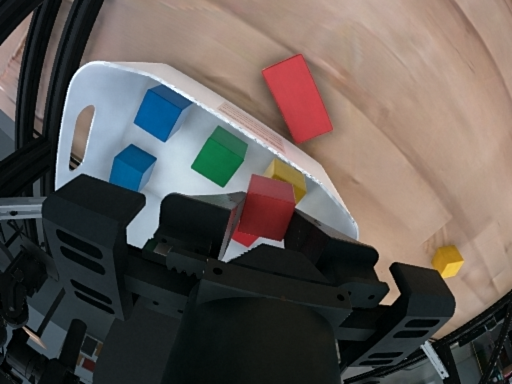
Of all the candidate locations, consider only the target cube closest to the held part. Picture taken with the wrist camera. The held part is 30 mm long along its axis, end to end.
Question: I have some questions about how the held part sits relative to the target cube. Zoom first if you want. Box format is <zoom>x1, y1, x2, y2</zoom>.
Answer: <zoom>180, 100, 330, 250</zoom>
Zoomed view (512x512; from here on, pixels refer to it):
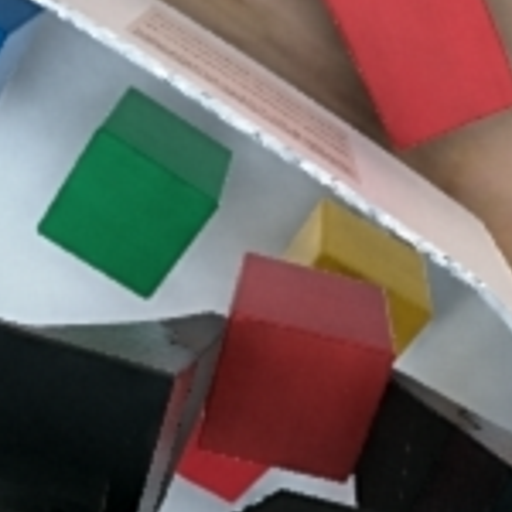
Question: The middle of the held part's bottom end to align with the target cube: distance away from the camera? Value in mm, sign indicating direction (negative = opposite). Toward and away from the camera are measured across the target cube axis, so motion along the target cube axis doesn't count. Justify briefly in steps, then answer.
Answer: Leading end at (296, 329), target cube at (342, 333)
Gap along the axis ≈ 9.0 mm
Pushed straight on, it lands at (298, 307)
Its miss has a component of 24.6 px towards the camera
Scale that way ≈ 3.75 px/mm
Offset = 24.6 / 3.75 = 6.6 mm
Answer: 6.6
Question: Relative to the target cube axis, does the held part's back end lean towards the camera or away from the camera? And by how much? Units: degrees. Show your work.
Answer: If it were straight, the held part would be seen about 34° from end-on
It's seen about 27° from end-on
Its back end leans 34 - 27 = 7° towards the camera, so its leading end points away from the camera
Answer: Towards, 7°
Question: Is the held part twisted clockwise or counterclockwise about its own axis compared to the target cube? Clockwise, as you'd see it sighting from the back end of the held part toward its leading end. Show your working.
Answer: Across its leading end, its midline runs from (227, 312) to (364, 347)
Matched to the target cube, that would run from (235, 295) to (356, 363)
So it's rolled about 16° counterclockwise
Answer: Counterclockwise
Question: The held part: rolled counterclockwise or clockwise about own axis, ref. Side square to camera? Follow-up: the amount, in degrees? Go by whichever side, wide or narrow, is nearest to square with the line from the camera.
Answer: Clockwise, 13°
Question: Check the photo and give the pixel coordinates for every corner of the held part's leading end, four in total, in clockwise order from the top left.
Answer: (244, 248), (386, 285), (344, 404), (212, 372)
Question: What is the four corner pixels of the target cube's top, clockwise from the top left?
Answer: (321, 251), (436, 316), (360, 405), (250, 349)
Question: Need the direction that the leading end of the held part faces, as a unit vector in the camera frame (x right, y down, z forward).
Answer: [0.06, -0.44, 0.90]
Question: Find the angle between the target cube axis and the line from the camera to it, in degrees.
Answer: 34°
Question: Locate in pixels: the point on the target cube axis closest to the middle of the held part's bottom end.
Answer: (342, 356)
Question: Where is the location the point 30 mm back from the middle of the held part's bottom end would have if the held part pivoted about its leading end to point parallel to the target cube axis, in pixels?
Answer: (289, 422)
